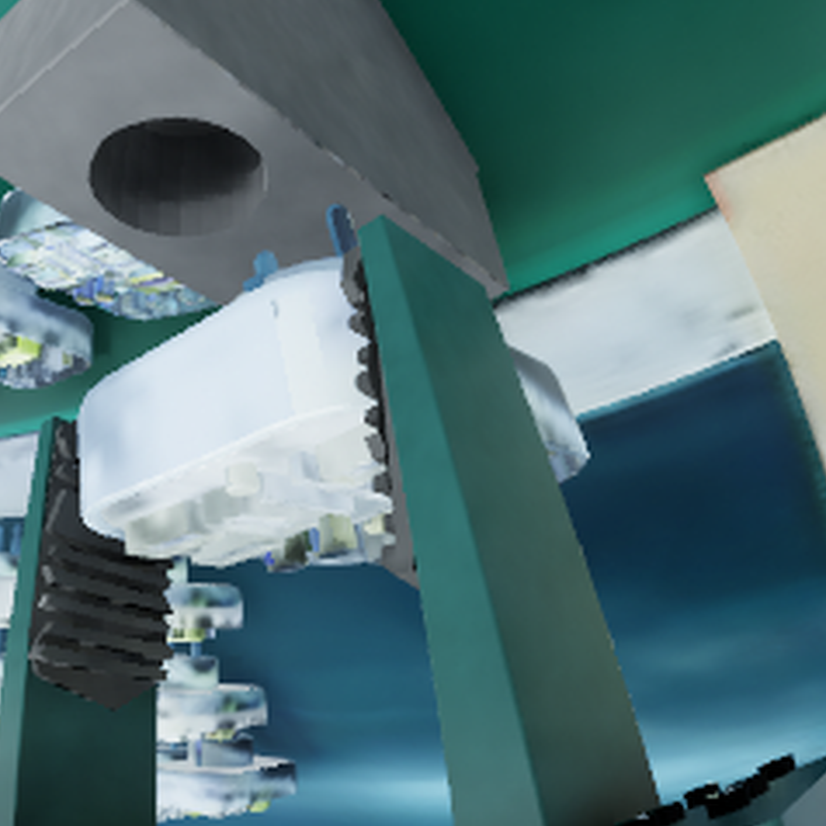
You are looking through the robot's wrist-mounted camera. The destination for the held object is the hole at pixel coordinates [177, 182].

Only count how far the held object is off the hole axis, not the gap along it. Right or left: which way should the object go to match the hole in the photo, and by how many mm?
Left, 25 mm
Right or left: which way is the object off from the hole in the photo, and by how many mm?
Right, 25 mm
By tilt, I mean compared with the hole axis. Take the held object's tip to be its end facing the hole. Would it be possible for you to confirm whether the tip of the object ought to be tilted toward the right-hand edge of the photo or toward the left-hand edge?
It ought to be tilted toward the right-hand edge.
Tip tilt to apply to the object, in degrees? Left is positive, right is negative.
-6°
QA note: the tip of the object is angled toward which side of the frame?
Left
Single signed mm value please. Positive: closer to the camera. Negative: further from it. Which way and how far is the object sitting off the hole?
5
